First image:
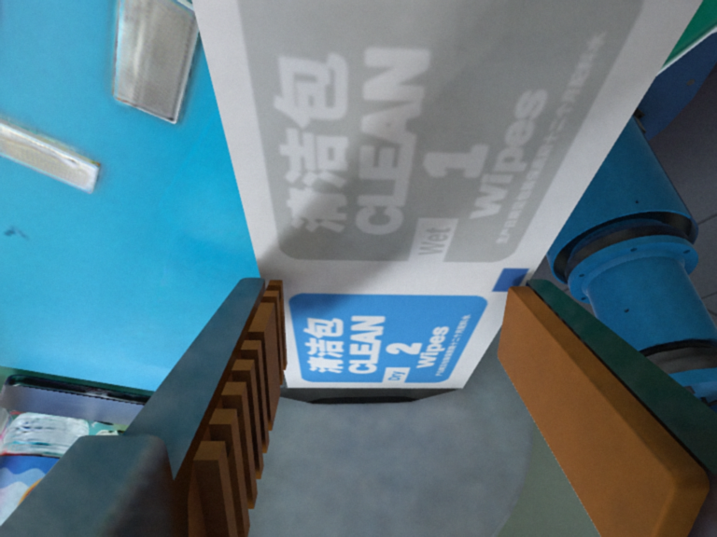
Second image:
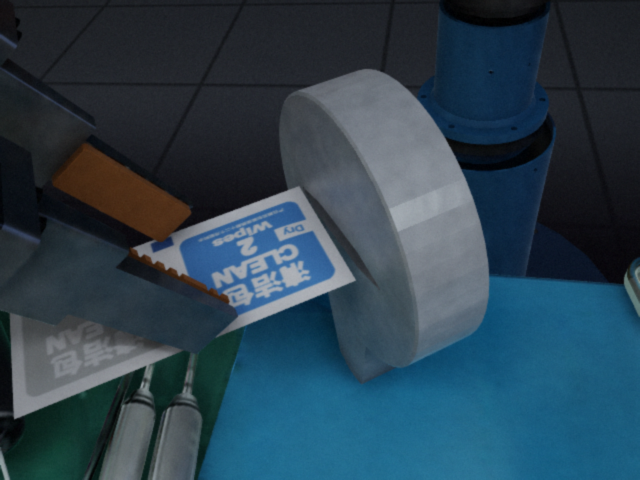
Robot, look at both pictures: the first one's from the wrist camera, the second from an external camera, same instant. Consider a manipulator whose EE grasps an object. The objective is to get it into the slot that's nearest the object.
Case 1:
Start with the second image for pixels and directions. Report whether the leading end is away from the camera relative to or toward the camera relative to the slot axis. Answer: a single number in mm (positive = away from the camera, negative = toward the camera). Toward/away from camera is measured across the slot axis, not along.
2.4

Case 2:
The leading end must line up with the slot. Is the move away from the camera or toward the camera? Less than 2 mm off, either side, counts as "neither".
Toward

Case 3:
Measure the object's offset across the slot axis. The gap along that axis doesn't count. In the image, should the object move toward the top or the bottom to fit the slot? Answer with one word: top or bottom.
bottom

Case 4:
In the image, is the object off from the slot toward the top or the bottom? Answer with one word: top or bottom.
top

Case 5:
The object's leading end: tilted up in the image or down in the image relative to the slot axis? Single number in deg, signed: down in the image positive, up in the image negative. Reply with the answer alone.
0.9

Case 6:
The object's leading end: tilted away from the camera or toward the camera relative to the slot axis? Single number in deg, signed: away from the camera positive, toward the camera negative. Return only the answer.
-5.2

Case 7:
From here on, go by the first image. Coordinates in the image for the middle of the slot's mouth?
[361, 390]

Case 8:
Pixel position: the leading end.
[375, 387]

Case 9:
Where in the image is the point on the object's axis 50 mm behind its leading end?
[398, 268]

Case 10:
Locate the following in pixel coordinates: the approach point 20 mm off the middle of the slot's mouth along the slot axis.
[359, 361]

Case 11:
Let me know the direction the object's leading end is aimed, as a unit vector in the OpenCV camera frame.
[-0.04, 0.61, 0.79]

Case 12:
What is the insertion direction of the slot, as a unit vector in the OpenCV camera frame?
[0.03, 0.56, 0.82]

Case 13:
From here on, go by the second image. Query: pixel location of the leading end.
[325, 229]

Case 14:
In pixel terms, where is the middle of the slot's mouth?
[338, 234]

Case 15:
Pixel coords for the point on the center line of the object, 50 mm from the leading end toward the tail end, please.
[166, 291]

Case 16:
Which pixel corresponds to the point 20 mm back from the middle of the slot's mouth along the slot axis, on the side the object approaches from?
[277, 259]

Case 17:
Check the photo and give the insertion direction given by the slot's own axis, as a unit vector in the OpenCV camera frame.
[0.89, -0.37, 0.26]

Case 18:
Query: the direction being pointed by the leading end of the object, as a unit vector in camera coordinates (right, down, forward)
[0.92, -0.36, 0.17]

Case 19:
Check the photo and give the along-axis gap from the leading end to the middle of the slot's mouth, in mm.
2.5 mm

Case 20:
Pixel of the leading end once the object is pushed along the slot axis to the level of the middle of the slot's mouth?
[332, 226]

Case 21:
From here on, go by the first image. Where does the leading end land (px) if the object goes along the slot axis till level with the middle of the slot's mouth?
[375, 390]

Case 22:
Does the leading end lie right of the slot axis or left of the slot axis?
Right

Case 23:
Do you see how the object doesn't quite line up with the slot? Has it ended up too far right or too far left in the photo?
It's ended up too far right.
